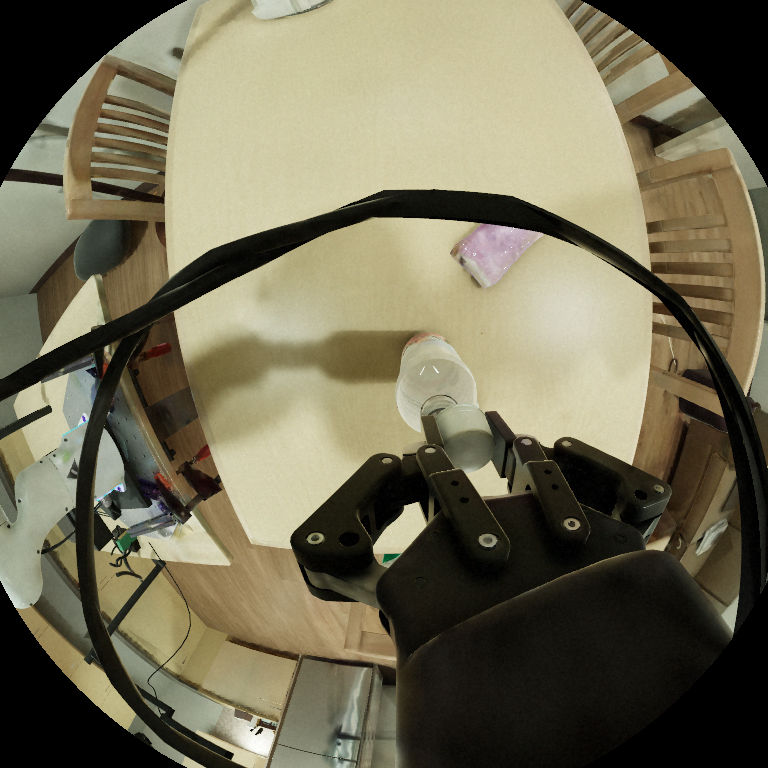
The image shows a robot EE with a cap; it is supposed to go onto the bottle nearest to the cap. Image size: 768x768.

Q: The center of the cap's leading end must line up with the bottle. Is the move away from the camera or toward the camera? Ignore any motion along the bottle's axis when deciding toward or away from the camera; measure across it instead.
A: away

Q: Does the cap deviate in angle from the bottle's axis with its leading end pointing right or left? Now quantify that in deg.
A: left, 1 degree

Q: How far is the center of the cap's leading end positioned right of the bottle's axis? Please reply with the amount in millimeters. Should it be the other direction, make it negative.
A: 9

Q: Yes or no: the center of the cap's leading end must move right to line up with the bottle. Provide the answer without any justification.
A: no

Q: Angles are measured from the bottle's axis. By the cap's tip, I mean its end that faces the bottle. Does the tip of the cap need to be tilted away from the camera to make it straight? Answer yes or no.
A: yes

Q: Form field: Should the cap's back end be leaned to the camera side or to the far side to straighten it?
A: The back end should be leaned 13° to the camera side.

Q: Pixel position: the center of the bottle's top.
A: (442, 426)

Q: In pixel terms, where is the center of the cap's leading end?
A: (459, 426)

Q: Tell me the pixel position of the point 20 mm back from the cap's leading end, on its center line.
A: (466, 449)

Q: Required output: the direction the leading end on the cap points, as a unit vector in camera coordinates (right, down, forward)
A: [0.01, -0.48, 0.88]

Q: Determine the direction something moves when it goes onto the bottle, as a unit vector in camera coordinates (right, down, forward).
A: [0.10, -0.29, 0.95]

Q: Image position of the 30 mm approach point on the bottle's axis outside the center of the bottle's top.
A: (447, 451)

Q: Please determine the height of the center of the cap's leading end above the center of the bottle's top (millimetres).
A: 10 mm

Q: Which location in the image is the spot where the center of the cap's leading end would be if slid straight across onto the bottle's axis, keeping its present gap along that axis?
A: (444, 434)

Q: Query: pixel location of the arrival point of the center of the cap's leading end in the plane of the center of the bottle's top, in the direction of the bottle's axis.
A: (457, 419)

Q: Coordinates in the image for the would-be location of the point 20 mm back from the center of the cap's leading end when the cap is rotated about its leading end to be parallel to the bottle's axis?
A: (464, 443)
